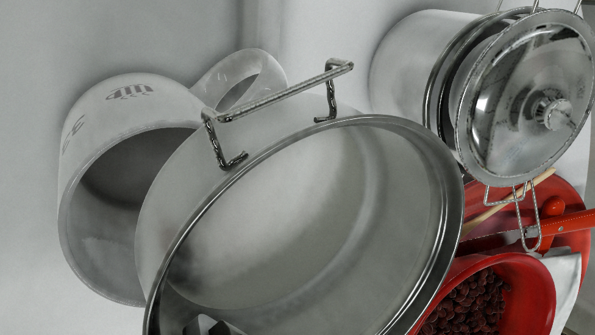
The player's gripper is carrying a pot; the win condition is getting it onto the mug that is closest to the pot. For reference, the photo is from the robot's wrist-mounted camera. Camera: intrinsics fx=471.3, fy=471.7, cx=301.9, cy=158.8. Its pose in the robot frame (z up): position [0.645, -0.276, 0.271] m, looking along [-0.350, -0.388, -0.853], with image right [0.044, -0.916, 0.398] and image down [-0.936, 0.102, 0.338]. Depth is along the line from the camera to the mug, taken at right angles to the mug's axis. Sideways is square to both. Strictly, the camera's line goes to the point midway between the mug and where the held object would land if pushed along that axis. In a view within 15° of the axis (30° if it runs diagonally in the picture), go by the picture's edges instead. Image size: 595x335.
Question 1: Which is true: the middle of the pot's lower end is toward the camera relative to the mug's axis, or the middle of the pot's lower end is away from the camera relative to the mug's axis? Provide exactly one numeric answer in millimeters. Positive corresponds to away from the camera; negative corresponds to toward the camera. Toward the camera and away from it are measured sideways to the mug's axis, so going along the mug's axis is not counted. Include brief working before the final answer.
Leading end at (269, 215), mug at (172, 221)
Gap along the axis ≈ 36.6 mm
Pushed straight on, it lands at (238, 175)
Its miss has a component of 9.3 px toward the camera
Scale that way ≈ 2.24 px/mm
Offset = 9.3 / 2.24 = 4.2 mm
Answer: -4.2
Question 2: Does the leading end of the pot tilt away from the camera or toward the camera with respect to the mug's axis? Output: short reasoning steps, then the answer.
If it were straight, the pot would be seen about 34° from end-on
It's seen about 43° from end-on
Its tail end leans 43 - 34 = 9° away from the camera, so its leading end points toward the camera
Answer: toward
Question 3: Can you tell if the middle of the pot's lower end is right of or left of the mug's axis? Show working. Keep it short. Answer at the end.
Leading end at (269, 215), mug at (172, 221)
Gap along the axis ≈ 36.6 mm
Pushed straight on, it lands at (238, 175)
Its miss has a component of 79.9 px right
Scale that way ≈ 2.58 px/mm
Offset = 79.9 / 2.58 = 31.0 mm
Answer: right
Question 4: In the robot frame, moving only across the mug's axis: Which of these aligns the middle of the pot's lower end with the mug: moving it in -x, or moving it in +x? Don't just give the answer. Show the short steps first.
Move right ≈ -31.0 mm, along [0.40, -0.92, 0.00]
Move away from the camera ≈ 4.2 mm, along [-0.92, -0.40, 0.00]
x: -31.0 × 0.4 + 4.2 × -0.92 = -16.3 mm
Answer: -x
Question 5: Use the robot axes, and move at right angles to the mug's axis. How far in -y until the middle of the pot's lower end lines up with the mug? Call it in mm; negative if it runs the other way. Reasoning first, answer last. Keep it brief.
Move right ≈ -31.0 mm, along [0.40, -0.92, 0.00]
Move away from the camera ≈ 4.2 mm, along [-0.92, -0.40, 0.00]
y: -31.0 × -0.92 + 4.2 × -0.4 = 26.8 mm
Answer: -26.8
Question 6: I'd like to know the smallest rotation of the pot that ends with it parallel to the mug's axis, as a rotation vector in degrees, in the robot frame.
[-7, 6, 0]
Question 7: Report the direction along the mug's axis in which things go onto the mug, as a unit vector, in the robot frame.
[0.00, 0.00, -1.00]
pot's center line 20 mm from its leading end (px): (298, 249)
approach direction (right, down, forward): [-0.40, -0.34, 0.85]
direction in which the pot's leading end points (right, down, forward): [-0.50, -0.43, 0.76]
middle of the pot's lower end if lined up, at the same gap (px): (190, 272)
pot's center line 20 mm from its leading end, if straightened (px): (291, 244)
